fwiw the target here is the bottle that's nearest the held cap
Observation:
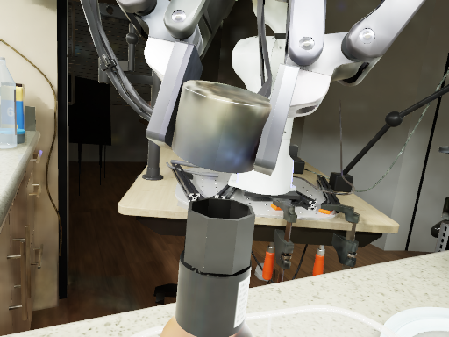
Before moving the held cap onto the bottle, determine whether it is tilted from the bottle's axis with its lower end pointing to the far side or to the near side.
Far side
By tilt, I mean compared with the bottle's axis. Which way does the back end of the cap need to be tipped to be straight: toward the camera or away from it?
The back end needs to be tipped away from the camera.
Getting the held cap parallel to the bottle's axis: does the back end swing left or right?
Left
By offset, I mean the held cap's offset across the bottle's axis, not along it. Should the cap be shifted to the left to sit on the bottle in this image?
No
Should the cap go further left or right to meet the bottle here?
right
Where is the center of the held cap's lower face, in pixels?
[215, 155]
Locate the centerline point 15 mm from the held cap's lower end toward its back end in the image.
[223, 117]
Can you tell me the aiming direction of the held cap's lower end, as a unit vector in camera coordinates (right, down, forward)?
[-0.21, 0.90, 0.38]
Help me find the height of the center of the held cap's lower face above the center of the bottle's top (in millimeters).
21
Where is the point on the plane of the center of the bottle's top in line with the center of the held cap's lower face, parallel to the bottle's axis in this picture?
[210, 208]
